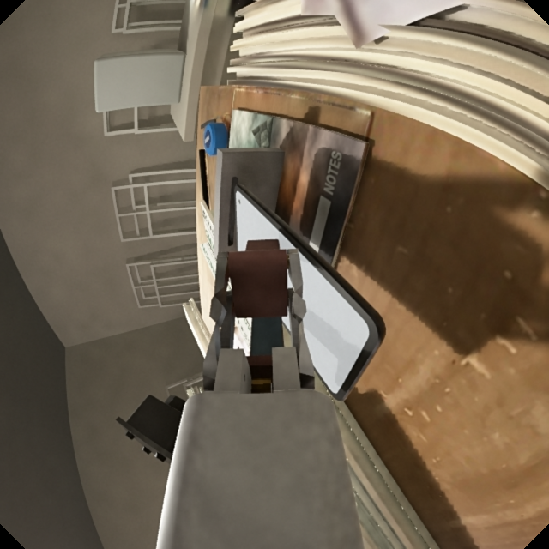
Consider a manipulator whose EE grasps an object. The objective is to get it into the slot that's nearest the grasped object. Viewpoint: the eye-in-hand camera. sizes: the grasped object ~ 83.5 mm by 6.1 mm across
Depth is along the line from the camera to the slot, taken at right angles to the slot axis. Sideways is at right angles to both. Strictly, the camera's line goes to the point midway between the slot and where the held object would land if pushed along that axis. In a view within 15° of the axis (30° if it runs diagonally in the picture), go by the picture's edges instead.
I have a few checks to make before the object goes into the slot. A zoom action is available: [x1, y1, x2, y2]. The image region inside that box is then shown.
[210, 140, 500, 430]
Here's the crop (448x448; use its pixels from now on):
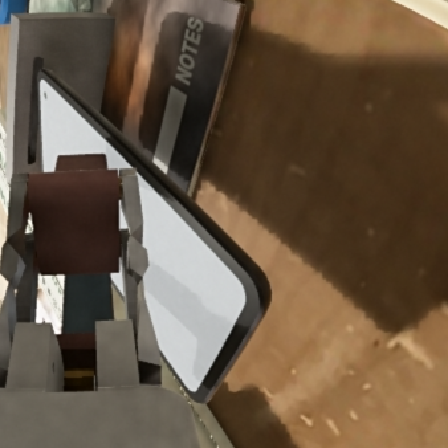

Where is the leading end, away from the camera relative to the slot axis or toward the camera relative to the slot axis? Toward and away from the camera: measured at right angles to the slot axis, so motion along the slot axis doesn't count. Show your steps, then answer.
Leading end at [42, 124], slot at [34, 114]
Gap along the axis ≈ 20.7 mm
Pushed straight in, it lands at [31, 110]
Its miss has a component of 4.6 px toward the camera
Scale that way ≈ 1.18 px/mm
Offset = 4.6 / 1.18 = 3.9 mm
Answer: toward

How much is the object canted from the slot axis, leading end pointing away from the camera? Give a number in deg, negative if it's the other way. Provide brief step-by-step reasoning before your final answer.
If it were straight, the object would be seen about 37° from end-on
It's seen about 33° from end-on
Its tail end leans 37 - 33 = 4° toward the camera, so its leading end points away from the camera
Answer: +4

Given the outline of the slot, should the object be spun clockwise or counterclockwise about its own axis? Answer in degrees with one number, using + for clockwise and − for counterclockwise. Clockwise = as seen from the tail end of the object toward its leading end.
+5
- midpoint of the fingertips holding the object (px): [84, 208]
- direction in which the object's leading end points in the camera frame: [-0.45, -0.59, 0.67]
